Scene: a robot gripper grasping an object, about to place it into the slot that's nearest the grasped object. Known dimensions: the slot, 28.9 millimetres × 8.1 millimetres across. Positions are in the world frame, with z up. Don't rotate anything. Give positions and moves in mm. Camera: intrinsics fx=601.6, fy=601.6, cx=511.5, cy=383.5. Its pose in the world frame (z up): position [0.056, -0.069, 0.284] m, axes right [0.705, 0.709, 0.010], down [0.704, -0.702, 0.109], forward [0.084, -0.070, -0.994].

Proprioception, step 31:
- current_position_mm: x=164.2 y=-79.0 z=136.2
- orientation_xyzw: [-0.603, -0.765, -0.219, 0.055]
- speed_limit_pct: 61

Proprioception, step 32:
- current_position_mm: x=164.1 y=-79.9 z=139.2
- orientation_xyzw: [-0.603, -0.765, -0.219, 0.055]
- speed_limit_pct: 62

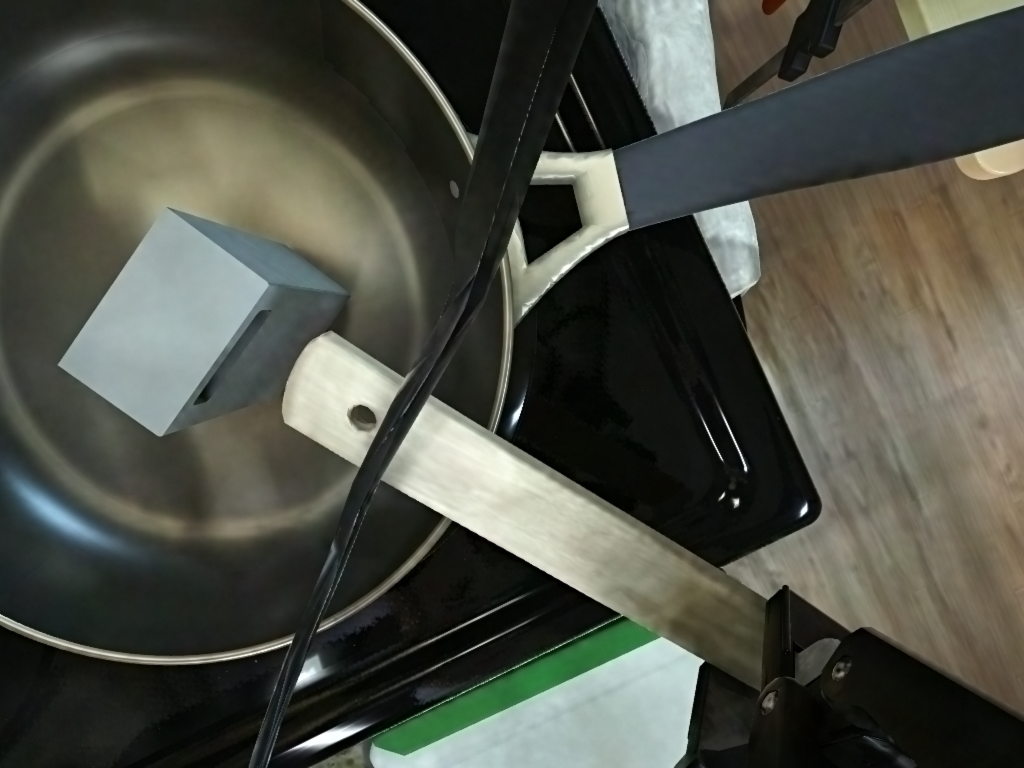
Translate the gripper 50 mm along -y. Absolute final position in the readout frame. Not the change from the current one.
x=164.1 y=-129.9 z=139.2

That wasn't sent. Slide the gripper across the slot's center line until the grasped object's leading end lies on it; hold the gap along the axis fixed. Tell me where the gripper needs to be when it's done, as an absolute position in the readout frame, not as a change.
x=164.9 y=-86.0 z=141.0

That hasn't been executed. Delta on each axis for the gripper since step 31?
x=-0.1 y=-0.9 z=3.0
